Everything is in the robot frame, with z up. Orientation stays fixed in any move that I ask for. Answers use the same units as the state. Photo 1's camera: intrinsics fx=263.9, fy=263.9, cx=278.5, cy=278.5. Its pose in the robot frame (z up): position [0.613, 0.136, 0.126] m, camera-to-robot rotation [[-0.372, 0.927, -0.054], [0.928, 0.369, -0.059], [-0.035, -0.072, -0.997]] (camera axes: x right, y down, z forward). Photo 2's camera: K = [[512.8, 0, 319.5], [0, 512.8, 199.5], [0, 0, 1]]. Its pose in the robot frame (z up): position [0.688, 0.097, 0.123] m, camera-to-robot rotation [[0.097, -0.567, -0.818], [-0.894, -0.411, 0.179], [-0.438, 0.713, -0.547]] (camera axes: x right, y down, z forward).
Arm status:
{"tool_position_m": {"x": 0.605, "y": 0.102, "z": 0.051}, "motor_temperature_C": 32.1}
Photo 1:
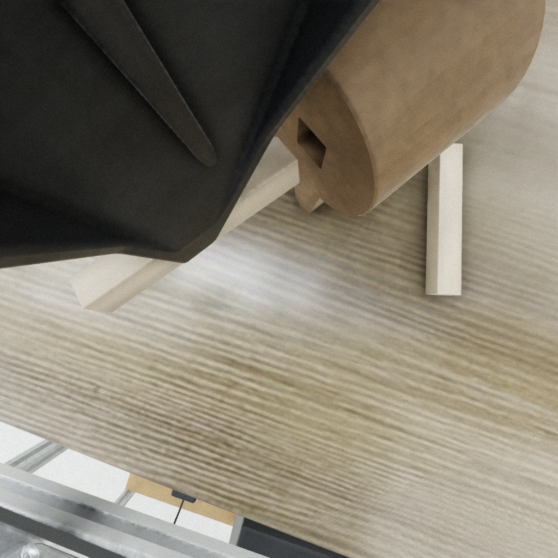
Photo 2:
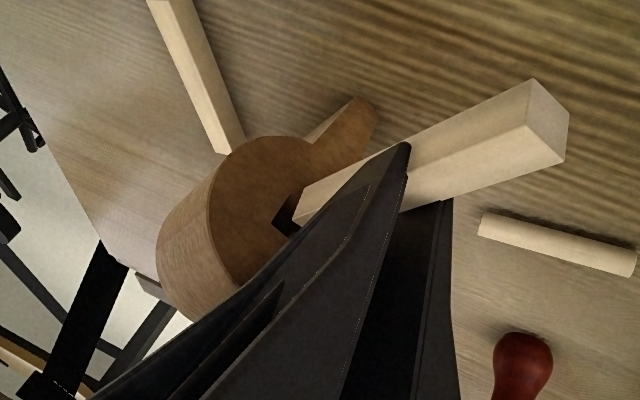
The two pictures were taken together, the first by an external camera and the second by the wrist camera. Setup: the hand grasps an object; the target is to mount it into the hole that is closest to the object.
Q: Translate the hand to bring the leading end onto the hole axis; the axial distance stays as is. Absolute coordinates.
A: {"x": 0.605, "y": 0.102, "z": 0.051}
